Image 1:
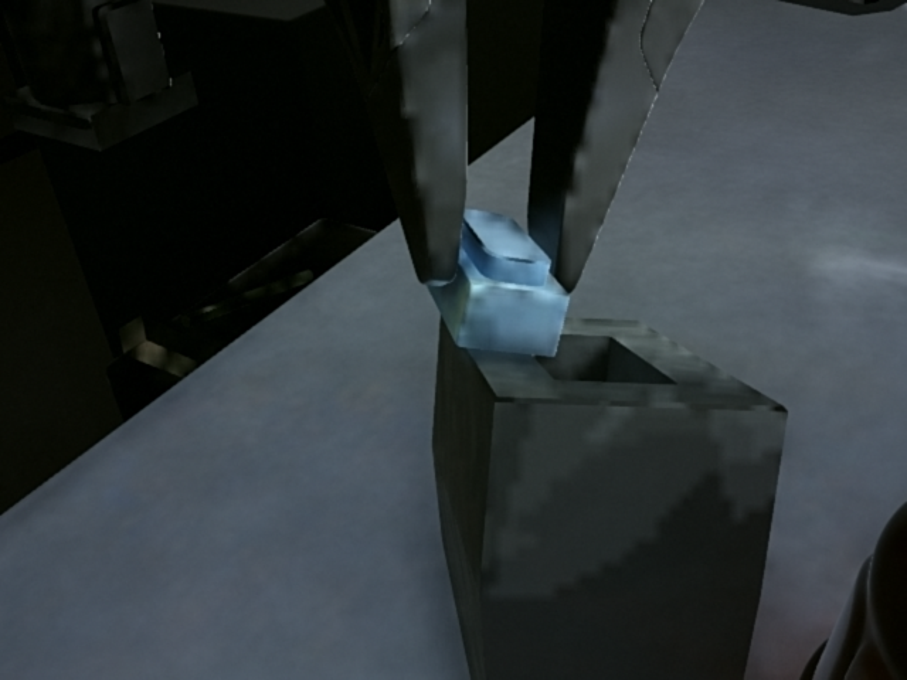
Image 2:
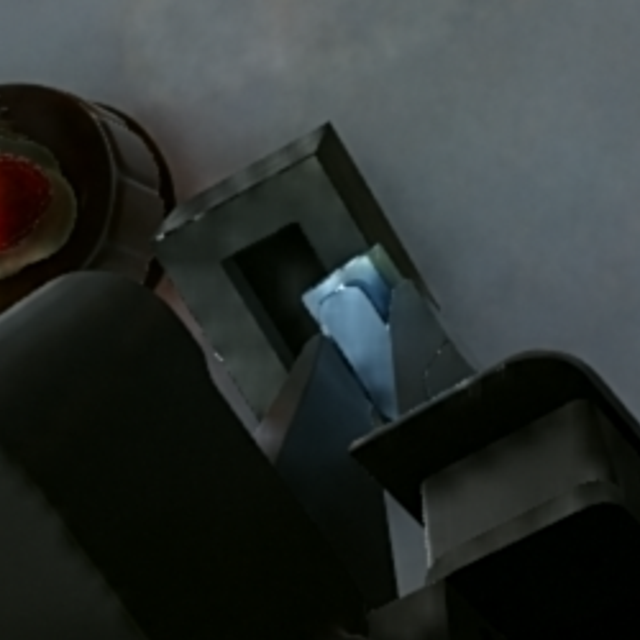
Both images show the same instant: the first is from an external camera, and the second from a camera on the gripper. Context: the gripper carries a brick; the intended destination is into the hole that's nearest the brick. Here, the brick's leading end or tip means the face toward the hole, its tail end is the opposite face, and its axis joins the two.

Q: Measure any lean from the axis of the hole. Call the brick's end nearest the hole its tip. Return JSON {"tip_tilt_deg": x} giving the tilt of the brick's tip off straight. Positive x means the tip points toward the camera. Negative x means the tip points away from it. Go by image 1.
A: {"tip_tilt_deg": -9}

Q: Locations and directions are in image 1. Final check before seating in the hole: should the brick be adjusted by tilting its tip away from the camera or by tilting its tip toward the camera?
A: It should be adjusted by tilting its tip 9° toward the camera.

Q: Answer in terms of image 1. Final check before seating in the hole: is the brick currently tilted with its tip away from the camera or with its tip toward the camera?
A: It is tilted with its tip 9° away from the camera.

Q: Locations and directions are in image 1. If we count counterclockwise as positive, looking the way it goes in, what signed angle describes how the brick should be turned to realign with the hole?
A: -6°

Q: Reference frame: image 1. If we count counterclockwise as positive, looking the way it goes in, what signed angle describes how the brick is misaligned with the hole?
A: 6°

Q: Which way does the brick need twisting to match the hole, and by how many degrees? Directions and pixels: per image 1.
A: Clockwise, 6°

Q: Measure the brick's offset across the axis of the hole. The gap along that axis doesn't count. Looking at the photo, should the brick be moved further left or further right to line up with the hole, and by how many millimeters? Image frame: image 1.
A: Further right, 17.3 mm

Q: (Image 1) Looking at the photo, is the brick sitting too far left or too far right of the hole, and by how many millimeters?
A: Too far left, 17.3 mm

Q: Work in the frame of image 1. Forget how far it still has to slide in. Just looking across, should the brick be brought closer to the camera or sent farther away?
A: closer

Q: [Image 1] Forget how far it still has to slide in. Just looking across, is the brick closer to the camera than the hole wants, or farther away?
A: farther away

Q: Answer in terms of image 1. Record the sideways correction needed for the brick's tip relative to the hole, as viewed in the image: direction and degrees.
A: Right, 9°

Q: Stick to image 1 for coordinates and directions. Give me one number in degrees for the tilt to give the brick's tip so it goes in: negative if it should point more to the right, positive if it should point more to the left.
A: -9°
